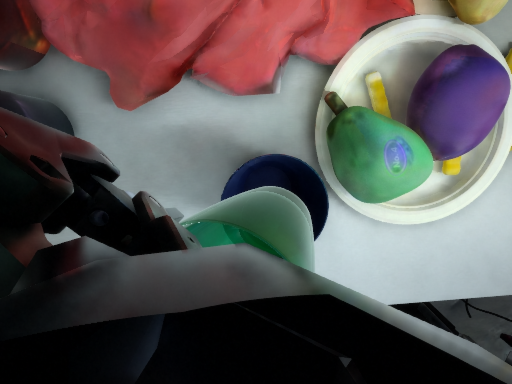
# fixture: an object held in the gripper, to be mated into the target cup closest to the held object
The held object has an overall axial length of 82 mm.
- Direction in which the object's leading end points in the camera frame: [0.31, -0.36, 0.88]

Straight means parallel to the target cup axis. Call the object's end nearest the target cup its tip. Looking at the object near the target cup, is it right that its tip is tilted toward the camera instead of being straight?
Yes

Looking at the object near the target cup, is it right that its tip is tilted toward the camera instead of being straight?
Yes

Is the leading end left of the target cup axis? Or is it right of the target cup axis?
Left

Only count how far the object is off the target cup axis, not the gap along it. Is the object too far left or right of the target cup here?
left

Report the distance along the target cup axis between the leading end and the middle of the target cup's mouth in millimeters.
Hard to tell from this far: probably 0 to 24 mm. A closer look would help.
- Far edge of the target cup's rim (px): [290, 255]
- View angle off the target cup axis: 15.4 degrees
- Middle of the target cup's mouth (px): [274, 208]
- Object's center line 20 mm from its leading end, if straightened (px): [276, 230]
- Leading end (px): [273, 221]
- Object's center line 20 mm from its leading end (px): [265, 235]
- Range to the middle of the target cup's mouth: 22.5 cm
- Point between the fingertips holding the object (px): [226, 285]
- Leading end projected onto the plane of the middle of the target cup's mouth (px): [271, 214]
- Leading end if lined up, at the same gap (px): [277, 215]

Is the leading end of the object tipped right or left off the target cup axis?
Right
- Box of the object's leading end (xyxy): [238, 185, 311, 254]

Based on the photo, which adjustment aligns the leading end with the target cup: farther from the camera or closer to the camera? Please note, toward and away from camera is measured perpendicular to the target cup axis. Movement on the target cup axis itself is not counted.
Closer
